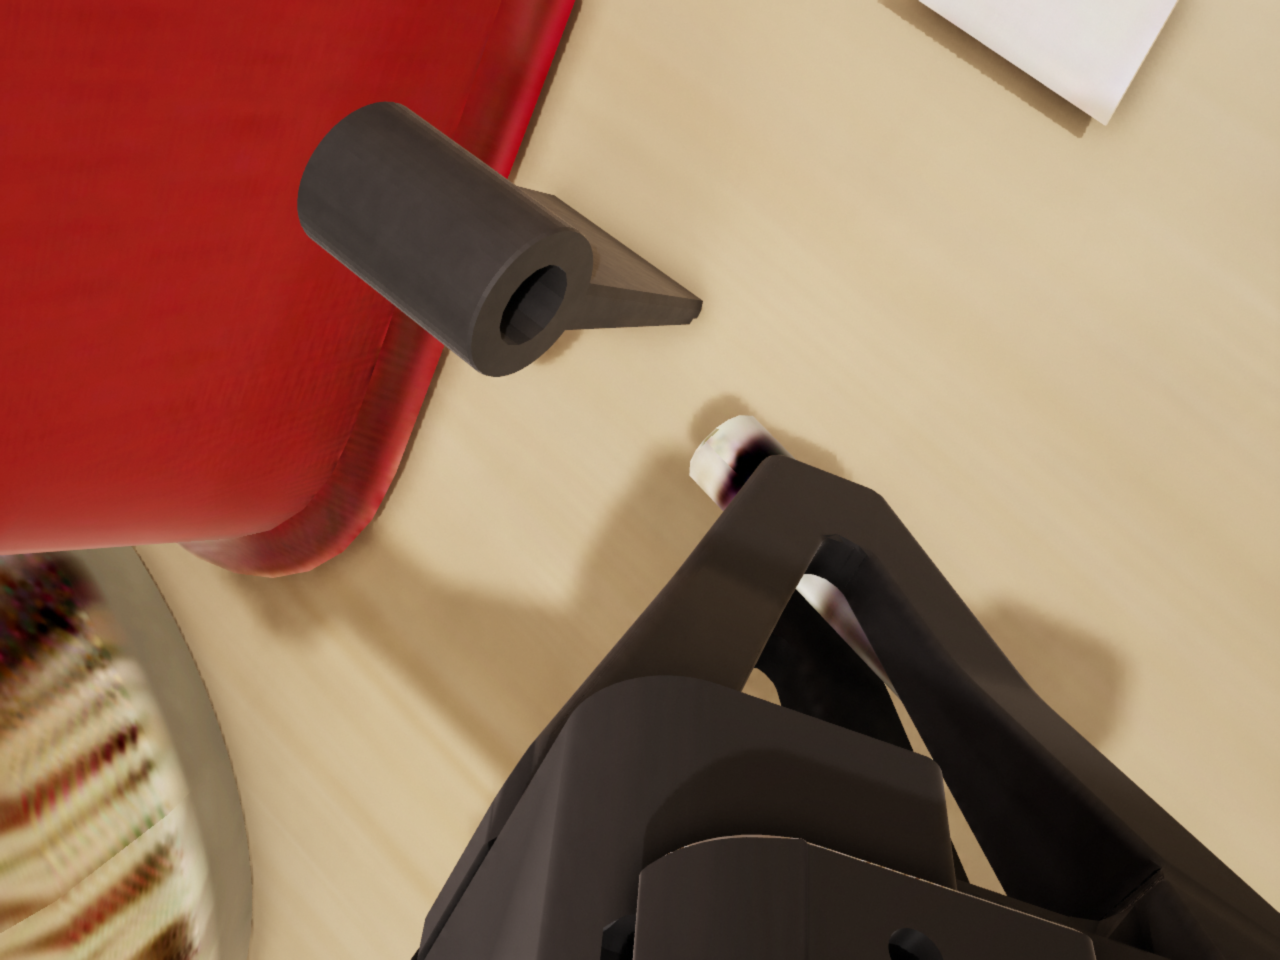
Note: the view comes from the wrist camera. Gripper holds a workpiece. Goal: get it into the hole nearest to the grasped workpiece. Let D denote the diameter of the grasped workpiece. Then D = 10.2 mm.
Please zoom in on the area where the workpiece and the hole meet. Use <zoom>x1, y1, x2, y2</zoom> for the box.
<zoom>330, 90, 810, 570</zoom>
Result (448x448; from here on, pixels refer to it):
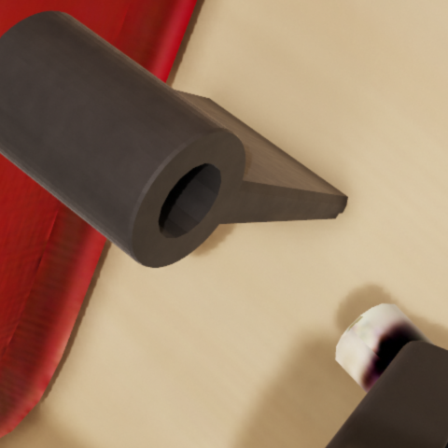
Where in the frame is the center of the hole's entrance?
[190, 201]
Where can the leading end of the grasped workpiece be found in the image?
[359, 326]
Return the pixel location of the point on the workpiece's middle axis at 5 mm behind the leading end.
[384, 352]
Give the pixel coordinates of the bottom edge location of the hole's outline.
[163, 236]
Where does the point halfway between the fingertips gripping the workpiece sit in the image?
[433, 399]
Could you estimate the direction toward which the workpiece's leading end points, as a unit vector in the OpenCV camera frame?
[-0.62, -0.68, 0.39]
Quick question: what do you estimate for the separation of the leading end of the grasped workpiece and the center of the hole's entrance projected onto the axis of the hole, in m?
0.0314 m
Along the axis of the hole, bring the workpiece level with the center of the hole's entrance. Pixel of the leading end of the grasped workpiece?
[185, 195]
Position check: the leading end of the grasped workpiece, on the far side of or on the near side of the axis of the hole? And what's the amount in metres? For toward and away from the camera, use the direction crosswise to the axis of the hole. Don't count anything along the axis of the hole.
Near side, 0.0020 m
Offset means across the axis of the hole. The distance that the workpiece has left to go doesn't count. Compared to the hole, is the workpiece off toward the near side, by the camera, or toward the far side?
Toward the near side, 2.0 mm.
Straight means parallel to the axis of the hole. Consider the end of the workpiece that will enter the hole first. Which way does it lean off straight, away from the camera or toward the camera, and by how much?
Away from the camera, 2°
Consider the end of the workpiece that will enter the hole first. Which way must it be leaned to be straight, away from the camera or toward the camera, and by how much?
Toward the camera, 2°
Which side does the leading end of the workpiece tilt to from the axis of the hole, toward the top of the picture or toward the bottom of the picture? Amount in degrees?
Up, 8 degrees
